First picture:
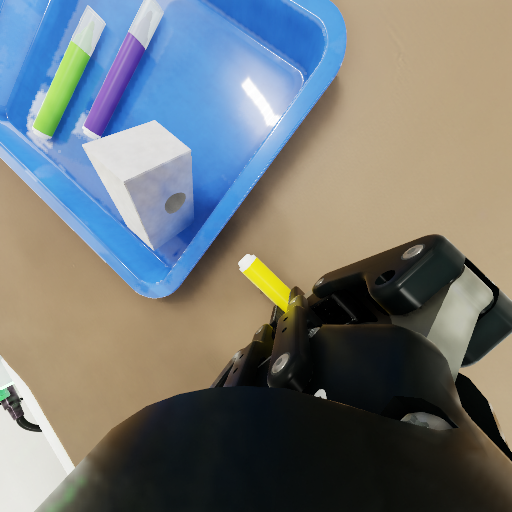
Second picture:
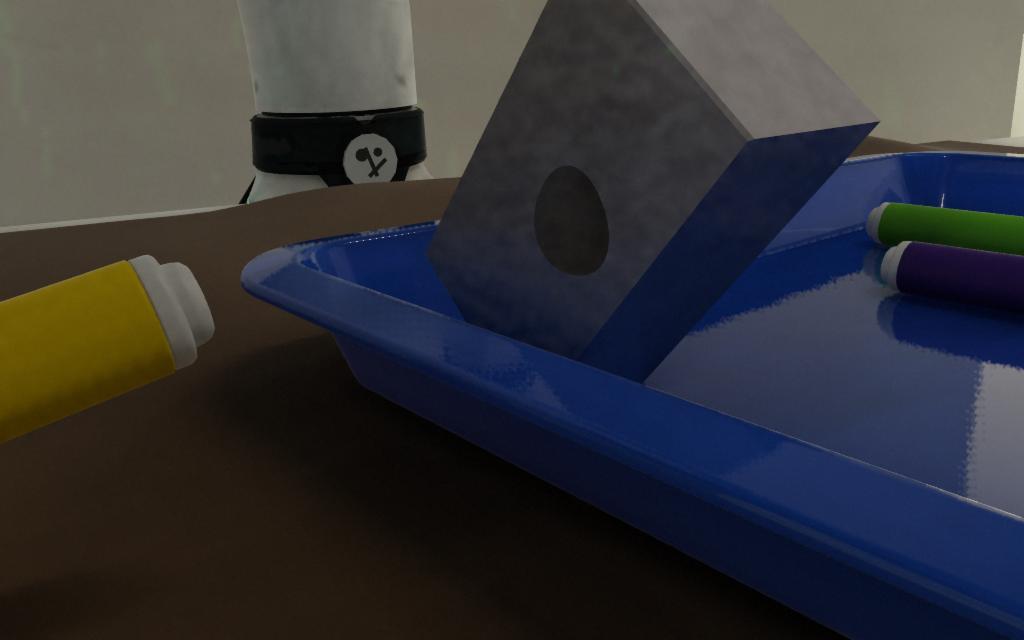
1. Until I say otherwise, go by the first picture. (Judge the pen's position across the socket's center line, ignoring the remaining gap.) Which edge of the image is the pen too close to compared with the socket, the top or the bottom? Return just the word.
top
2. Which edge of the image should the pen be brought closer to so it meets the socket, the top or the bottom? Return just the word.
bottom
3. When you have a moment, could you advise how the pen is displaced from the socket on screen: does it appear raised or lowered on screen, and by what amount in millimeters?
Raised, 1.6 mm
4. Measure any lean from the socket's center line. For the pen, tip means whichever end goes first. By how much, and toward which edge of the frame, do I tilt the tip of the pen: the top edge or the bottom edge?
2.5° toward the bottom edge
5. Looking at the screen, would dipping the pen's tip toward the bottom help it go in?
Yes
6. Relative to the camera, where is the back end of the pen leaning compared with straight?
Away from the camera
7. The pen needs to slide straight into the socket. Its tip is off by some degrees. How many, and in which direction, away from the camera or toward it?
12.7 degrees, toward the camera.
